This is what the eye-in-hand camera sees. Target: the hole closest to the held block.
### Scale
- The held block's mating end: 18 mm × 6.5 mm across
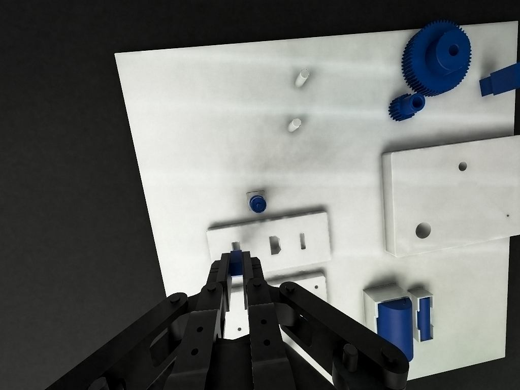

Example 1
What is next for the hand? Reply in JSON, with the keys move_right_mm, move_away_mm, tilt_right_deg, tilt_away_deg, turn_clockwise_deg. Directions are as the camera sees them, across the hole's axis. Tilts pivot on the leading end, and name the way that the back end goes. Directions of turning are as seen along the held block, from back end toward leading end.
{"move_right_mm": -0.7, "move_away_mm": -1.8, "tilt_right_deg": 1, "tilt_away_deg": 12, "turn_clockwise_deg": -4}
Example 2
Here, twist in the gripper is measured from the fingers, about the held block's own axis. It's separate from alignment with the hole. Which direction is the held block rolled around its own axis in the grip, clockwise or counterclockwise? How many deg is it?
Counterclockwise, 1 degree
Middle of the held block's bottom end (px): (237, 260)
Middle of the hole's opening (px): (236, 251)
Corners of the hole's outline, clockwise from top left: (231, 242), (239, 241), (242, 260), (234, 262)
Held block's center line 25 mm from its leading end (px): (236, 268)
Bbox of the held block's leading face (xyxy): [232, 249, 241, 271]
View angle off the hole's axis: 23 degrees
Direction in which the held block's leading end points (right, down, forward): [-0.09, 0.09, 0.99]
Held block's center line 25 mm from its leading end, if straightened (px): (236, 275)
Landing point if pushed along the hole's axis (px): (237, 253)
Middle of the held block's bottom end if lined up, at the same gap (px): (236, 258)
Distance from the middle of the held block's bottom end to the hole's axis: 2.0 mm
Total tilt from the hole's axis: 12 degrees
